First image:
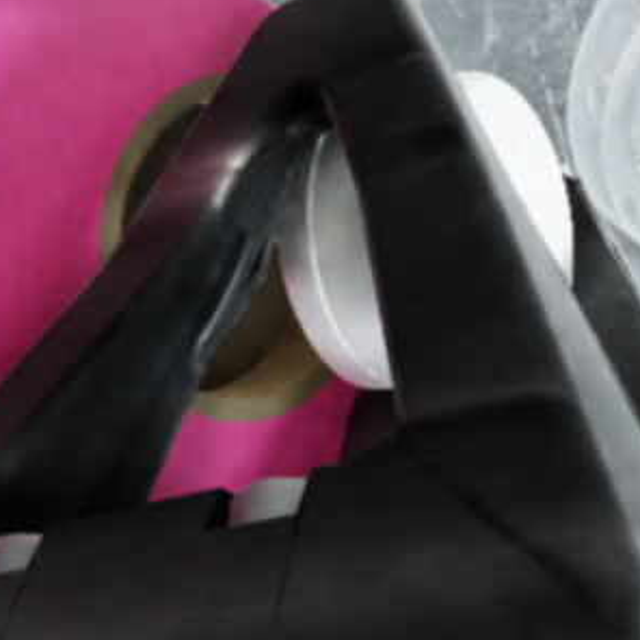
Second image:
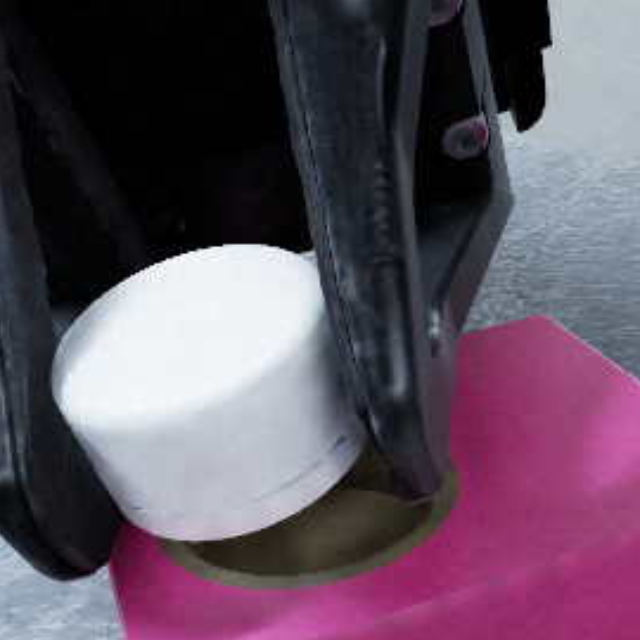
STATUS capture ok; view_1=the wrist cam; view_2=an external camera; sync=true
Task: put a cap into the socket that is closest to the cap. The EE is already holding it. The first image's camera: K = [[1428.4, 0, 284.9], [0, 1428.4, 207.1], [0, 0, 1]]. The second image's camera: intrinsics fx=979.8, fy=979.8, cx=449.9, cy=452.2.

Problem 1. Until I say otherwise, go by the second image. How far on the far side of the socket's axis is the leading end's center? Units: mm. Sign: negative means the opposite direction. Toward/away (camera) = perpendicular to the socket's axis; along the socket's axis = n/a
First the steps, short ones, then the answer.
The second image: leading end at [242, 438], socket at [307, 492]
The first image: leading end at [365, 240], socket at [249, 246]
Let g be the gap along the axis, d the offset away from the second image's camera, and s the offset to the right in the second image
s ≈ -6.1 mm
In the second image it looks 7.1 mm out along the axis: 0.84 g + 0.54 d + 0.02 s = 7.1
In the first image it looks -0.3 mm across the axis (down is positive): 0.92 d - 0.39 s = -0.3
Solving: g = 10.5 mm, d = -2.9 mm
Final answer: -2.9
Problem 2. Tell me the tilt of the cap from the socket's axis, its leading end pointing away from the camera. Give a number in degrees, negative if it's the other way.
11
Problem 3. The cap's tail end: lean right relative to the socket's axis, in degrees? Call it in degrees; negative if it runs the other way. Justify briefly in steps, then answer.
Leading end at [242, 438]
10 mm back along its center line: [209, 370]
If it were straight, that would be at [225, 357]
The difference has a component of 17.7 px left
At about 9.76 px/mm, that's 17.7 / 9.76 = 1.8 mm
Its tail end leans asin(1.8 / 10) = 10° that way, so its leading end points right
Final answer: -10
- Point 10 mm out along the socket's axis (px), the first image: [311, 244]
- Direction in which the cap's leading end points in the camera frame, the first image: [-0.79, 0.13, 0.59]
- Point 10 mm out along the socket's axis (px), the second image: [294, 420]
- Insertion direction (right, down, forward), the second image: [0.07, 0.85, 0.52]
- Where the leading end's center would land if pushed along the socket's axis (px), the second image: [258, 515]
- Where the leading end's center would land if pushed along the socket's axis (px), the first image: [299, 242]
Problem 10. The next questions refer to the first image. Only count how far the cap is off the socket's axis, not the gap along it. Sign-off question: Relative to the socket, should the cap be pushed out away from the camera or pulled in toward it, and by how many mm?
In toward the camera, 6.7 mm
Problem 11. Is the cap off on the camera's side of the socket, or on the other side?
the other side
